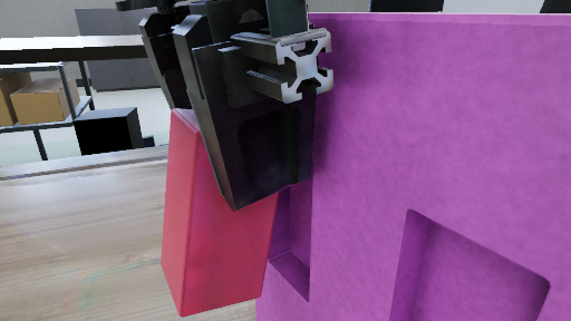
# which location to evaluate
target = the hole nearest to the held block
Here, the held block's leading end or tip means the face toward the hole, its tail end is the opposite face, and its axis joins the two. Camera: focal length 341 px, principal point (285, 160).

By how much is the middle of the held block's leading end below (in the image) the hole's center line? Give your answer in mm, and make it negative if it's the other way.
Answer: -9.4
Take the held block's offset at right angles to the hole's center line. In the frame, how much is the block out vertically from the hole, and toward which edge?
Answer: 9.4 mm, toward the top edge
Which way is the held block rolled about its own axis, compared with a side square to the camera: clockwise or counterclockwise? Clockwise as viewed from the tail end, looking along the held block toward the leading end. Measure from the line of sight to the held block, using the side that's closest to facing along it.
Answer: Clockwise
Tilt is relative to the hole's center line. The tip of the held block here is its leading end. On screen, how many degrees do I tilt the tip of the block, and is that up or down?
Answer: 12°, up
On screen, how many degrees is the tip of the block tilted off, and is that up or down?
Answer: 12°, down
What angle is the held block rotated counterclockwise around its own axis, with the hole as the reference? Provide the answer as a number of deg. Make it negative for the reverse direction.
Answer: 0
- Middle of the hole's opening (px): (286, 219)
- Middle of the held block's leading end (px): (256, 203)
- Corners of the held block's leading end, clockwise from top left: (251, 112), (291, 134), (262, 298), (231, 253)
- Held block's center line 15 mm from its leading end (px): (216, 207)
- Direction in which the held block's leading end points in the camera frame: [0.85, -0.02, 0.53]
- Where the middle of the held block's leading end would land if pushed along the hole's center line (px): (281, 194)
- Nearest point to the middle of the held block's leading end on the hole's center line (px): (262, 229)
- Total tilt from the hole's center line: 13°
